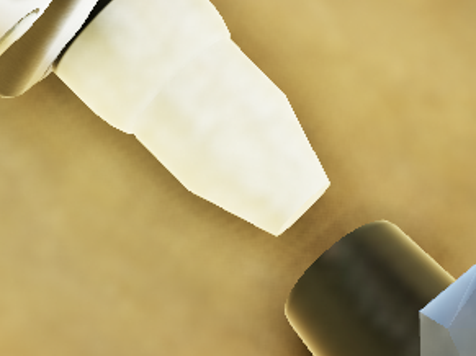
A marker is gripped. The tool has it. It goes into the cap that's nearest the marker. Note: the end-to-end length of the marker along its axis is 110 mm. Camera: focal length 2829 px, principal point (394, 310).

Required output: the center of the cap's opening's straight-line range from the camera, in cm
30.2 cm
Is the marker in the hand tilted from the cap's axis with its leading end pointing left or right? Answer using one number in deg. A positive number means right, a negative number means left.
+2
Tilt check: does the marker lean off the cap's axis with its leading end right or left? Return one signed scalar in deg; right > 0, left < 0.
+2
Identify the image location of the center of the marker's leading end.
(302, 209)
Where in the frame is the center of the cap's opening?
(340, 271)
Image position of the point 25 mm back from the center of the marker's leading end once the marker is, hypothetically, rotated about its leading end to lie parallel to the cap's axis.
(157, 49)
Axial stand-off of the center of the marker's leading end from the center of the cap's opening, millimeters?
6 mm
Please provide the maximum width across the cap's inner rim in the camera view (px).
137 px
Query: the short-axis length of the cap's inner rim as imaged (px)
43 px
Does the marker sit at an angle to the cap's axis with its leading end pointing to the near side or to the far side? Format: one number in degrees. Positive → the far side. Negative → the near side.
+15
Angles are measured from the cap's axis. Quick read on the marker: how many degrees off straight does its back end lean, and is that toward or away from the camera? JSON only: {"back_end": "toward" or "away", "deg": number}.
{"back_end": "toward", "deg": 15}
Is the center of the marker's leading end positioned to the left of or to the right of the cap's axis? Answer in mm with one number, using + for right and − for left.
+1
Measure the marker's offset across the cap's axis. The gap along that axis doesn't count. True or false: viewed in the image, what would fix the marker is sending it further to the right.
False
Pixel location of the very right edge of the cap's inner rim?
(391, 225)
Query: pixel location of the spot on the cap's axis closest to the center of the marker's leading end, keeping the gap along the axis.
(301, 229)
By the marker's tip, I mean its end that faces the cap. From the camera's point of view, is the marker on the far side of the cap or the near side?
The near side
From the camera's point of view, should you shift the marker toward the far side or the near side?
The far side
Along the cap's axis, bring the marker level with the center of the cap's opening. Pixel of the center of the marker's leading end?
(341, 252)
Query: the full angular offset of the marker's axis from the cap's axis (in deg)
15°
